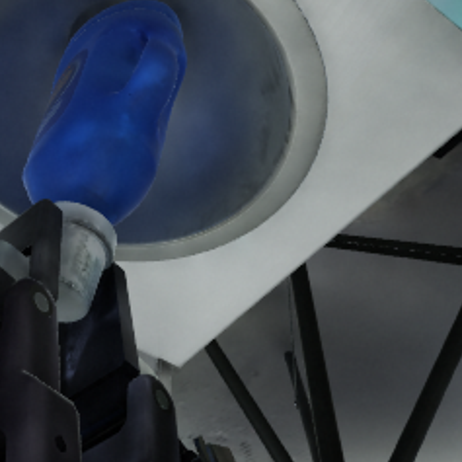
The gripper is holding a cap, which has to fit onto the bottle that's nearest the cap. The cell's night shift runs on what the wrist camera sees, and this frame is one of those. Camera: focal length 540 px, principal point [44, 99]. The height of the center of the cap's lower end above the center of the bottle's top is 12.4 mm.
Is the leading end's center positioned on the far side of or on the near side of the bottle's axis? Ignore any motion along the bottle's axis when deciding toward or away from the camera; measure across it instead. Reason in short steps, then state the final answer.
Leading end at [74, 231], bottle at [82, 210]
Gap along the axis ≈ 12.4 mm
Pushed straight on, it lands at [82, 203]
Its miss has a component of 6.4 px to the near side
Scale that way ≈ 2.25 px/mm
Offset = 6.4 / 2.25 = 2.8 mm
Answer: near side
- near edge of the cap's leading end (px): [82, 203]
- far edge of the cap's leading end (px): [68, 258]
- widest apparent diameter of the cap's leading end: 86 px
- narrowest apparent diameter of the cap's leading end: 56 px
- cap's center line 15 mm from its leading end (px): [62, 272]
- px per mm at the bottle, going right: 3.1
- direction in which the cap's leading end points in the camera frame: [0.28, -0.55, 0.79]
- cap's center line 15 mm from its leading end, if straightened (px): [64, 271]
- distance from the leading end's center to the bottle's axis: 2.9 mm
